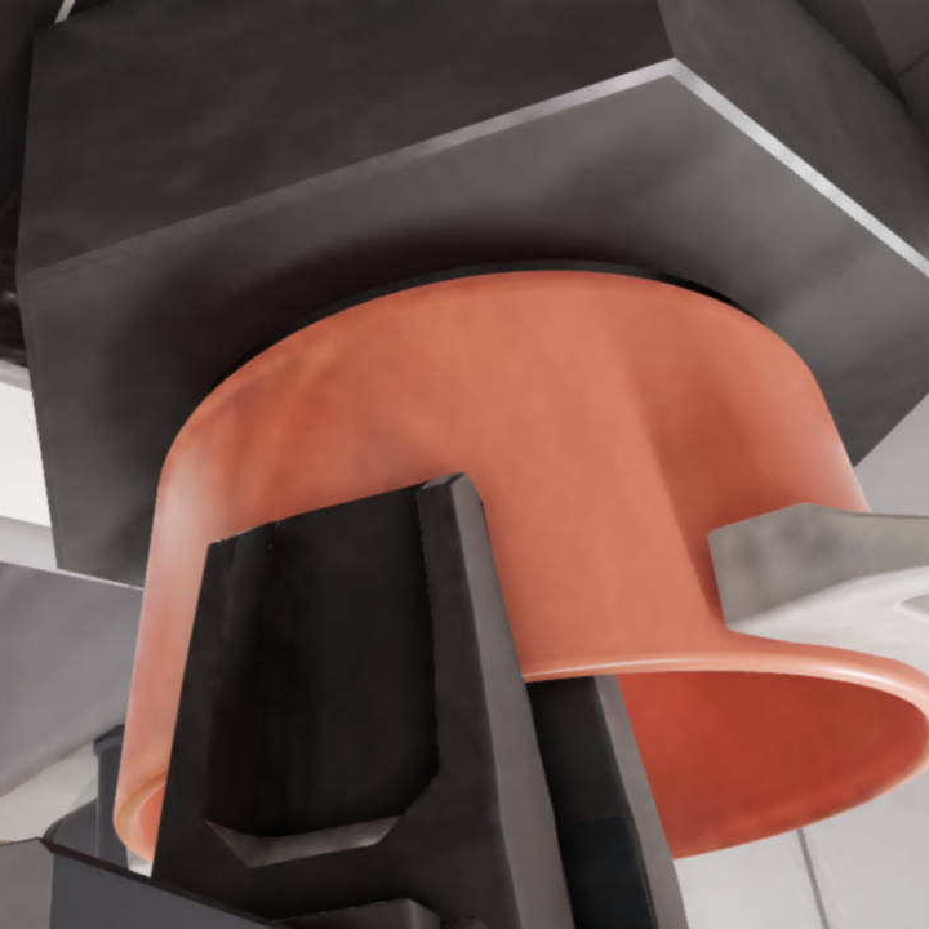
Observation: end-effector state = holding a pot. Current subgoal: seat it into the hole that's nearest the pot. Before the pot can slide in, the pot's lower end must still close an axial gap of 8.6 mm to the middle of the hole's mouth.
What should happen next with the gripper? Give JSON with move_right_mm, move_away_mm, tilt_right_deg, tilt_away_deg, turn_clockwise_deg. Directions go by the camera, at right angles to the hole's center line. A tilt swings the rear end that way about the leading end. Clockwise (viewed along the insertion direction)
{"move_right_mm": -0.1, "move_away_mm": 14.4, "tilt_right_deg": 1, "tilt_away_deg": 0, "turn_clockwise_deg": 0}
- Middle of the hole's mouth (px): (484, 461)
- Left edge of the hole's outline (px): (191, 508)
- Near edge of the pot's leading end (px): (454, 265)
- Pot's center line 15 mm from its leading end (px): (500, 572)
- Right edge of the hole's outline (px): (788, 412)
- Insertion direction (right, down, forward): [-0.10, -0.87, 0.48]
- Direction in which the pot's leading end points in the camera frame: [-0.09, -0.87, 0.48]
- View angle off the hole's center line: 60°
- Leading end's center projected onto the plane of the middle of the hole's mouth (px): (476, 405)
